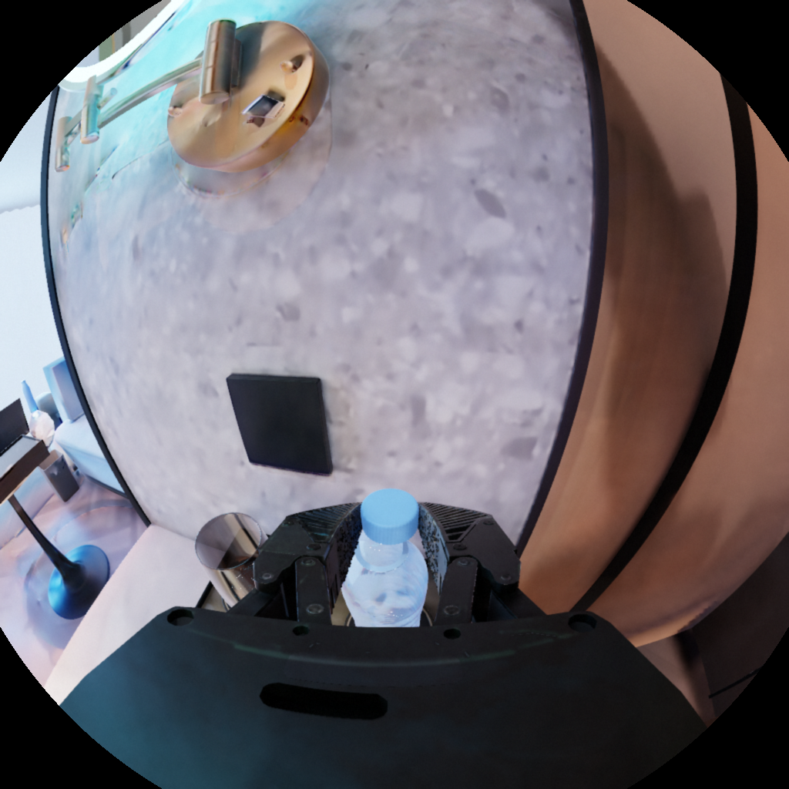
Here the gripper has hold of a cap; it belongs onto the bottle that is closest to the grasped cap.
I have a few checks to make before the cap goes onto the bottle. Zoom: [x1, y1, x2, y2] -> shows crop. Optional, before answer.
[340, 490, 440, 590]
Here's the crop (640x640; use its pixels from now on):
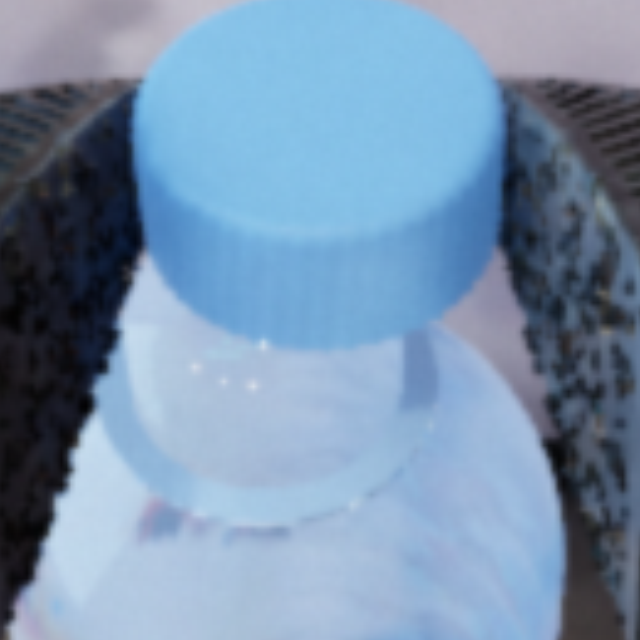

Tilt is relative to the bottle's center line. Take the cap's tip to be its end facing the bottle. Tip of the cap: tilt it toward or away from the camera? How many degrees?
Away, 4°

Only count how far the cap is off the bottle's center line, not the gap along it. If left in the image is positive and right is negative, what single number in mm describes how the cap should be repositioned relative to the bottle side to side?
+5.7 mm
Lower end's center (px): [322, 216]
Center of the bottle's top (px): [262, 316]
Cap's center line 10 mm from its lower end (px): [318, 135]
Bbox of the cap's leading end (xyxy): [143, 96, 500, 352]
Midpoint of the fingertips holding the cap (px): [323, 149]
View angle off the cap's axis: 43°
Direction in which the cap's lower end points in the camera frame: [0.02, 0.92, 0.40]
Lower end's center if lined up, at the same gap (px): [254, 218]
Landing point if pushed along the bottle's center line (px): [325, 314]
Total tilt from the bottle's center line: 4°
